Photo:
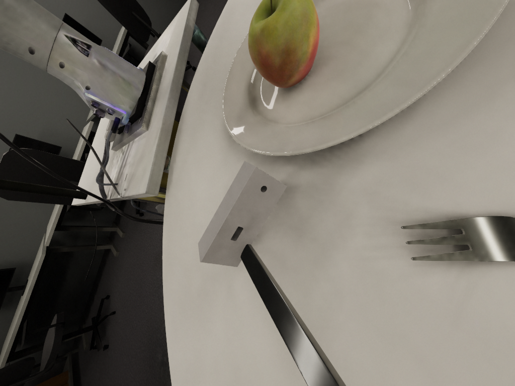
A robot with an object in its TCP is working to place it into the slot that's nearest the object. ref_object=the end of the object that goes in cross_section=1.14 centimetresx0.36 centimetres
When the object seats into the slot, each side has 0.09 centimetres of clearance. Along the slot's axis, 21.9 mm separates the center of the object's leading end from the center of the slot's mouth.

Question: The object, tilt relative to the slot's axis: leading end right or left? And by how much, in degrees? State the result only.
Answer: 4° left

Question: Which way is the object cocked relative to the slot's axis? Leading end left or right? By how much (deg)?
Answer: 4° left

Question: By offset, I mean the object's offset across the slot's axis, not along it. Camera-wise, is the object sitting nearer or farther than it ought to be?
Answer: nearer
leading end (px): [245, 250]
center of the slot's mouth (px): [237, 233]
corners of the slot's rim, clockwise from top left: [238, 226], [243, 228], [235, 241], [230, 239]
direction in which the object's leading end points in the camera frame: [-0.47, -0.34, 0.82]
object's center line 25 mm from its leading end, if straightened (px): [261, 281]
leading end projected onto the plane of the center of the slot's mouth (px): [236, 231]
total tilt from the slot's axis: 4°
